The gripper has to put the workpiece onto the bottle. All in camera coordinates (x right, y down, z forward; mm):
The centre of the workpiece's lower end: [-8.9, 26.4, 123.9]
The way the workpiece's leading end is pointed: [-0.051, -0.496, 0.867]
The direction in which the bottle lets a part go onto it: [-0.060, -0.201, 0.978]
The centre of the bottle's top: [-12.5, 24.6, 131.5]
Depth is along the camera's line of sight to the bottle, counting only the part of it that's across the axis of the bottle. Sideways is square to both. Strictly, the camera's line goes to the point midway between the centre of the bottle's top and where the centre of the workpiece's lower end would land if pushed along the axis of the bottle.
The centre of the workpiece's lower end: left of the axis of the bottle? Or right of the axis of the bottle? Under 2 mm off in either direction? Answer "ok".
right
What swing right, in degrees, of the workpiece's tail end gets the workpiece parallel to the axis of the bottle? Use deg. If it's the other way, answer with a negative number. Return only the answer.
-1
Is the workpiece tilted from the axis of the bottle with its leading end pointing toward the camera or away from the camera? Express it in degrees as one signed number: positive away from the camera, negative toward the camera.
-18
